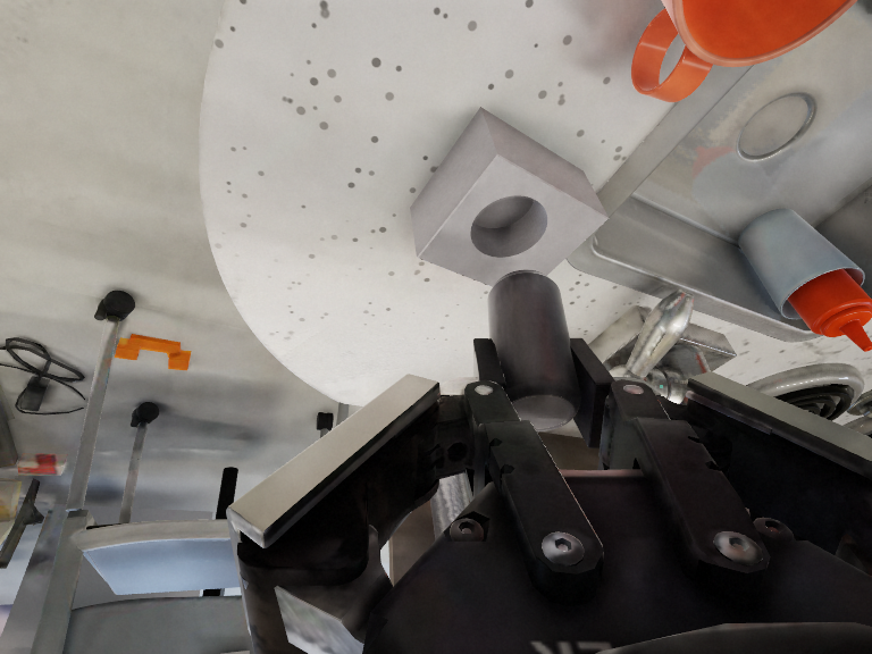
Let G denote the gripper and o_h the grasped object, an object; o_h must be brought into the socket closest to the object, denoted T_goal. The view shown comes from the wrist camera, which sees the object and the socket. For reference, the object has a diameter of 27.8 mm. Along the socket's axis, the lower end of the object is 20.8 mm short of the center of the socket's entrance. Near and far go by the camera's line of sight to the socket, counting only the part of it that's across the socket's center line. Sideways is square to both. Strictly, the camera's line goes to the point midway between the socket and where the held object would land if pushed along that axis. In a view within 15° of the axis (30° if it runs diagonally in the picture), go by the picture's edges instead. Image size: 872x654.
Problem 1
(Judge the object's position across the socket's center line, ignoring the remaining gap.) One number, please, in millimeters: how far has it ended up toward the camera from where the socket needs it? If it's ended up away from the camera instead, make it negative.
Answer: -15 mm
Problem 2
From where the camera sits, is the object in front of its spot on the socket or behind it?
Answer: behind
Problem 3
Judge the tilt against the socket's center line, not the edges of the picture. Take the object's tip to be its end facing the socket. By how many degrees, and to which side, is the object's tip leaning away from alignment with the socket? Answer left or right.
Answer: 7 degrees, right
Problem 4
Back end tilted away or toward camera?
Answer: toward
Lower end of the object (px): x=522, y=292
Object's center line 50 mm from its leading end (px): x=536, y=402
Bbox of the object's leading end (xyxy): [490, 268, 555, 314]
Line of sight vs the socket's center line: 43 degrees
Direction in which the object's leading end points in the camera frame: [0.03, -0.75, 0.66]
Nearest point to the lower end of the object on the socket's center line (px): x=521, y=265
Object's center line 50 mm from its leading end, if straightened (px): x=558, y=405
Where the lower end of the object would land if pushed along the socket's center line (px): x=511, y=255
